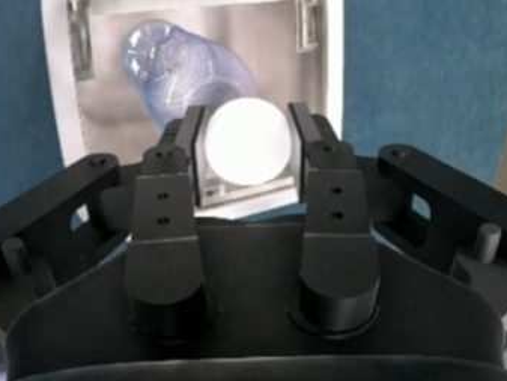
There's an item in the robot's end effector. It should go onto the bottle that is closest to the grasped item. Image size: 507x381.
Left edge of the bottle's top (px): [183, 112]
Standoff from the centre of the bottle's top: 35.3 mm
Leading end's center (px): [247, 136]
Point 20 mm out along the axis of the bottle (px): [232, 122]
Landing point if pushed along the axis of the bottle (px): [217, 109]
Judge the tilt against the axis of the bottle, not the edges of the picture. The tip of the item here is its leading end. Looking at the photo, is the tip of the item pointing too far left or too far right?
It's pointing too far right.
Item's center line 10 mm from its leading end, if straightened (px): [258, 146]
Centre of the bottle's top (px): [216, 108]
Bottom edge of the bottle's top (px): [217, 140]
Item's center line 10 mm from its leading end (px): [248, 148]
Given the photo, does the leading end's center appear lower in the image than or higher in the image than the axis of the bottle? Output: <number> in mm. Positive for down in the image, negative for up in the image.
0.5
